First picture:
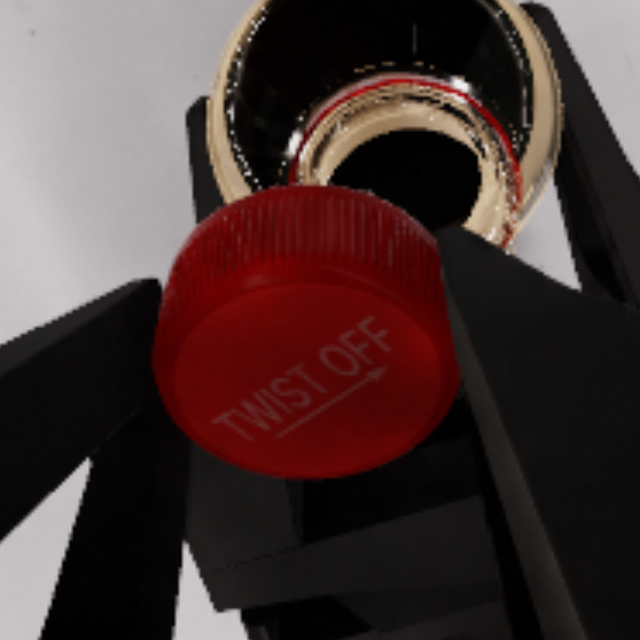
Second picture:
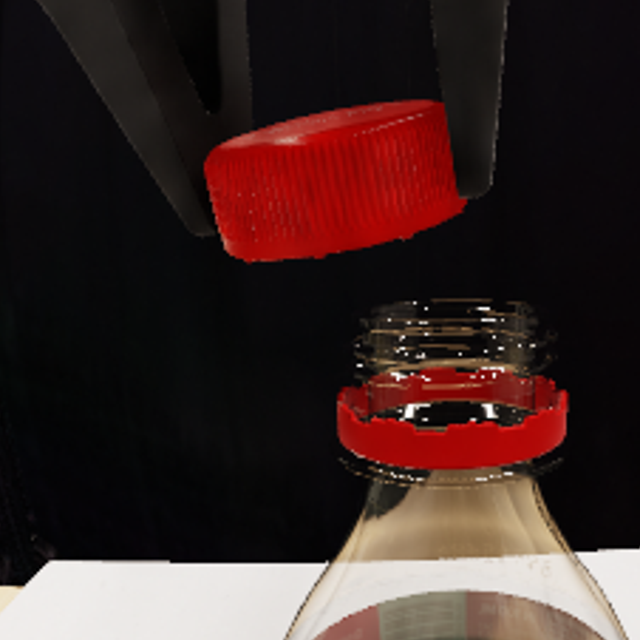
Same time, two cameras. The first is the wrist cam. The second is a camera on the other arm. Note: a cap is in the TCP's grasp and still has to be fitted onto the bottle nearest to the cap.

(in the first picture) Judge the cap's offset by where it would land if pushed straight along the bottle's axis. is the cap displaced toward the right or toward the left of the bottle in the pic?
toward the left

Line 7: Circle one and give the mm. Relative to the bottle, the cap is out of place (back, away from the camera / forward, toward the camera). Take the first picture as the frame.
Back, away from the camera, 3.7 mm

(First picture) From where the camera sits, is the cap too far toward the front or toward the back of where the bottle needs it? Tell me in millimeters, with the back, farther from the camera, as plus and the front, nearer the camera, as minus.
+3.7 mm

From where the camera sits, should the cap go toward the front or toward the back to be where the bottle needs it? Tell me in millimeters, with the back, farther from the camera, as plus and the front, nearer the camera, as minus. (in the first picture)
-3.7 mm

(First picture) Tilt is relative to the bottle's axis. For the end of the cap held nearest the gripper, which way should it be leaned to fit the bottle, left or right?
right

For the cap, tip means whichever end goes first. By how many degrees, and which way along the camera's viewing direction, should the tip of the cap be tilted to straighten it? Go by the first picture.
19° away from the camera

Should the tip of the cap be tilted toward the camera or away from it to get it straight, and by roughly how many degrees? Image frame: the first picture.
Away from the camera, 19°
